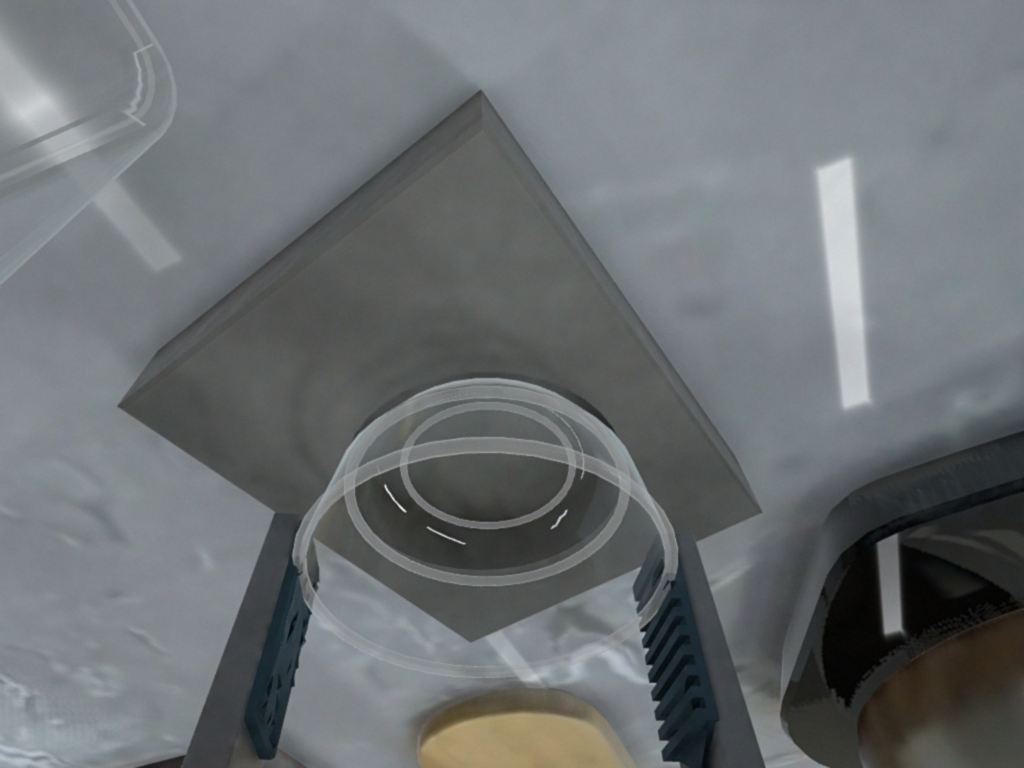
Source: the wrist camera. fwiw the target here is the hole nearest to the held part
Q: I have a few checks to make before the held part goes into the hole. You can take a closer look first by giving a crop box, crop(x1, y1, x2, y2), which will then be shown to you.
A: crop(150, 130, 750, 730)
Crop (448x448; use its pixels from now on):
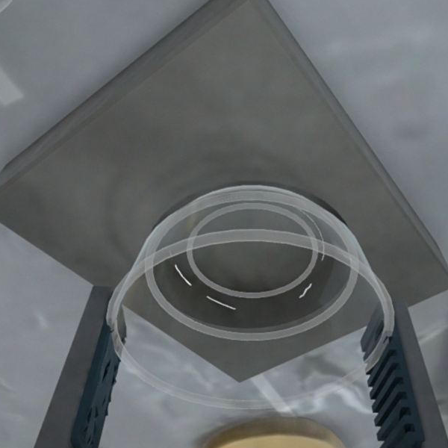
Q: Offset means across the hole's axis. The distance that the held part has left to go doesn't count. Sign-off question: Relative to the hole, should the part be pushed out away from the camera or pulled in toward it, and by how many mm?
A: Out away from the camera, 9.4 mm
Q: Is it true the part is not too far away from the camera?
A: Yes
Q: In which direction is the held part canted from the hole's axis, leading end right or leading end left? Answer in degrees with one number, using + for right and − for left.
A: 1
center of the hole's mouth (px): (251, 264)
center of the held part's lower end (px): (252, 250)
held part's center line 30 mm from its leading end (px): (252, 321)
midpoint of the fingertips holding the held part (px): (250, 316)
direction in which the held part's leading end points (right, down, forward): [-0.02, -0.61, 0.79]
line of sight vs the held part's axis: 45 deg
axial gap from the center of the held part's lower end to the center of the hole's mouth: 2.3 mm
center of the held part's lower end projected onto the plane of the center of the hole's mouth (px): (252, 246)
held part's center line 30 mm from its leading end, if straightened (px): (254, 321)
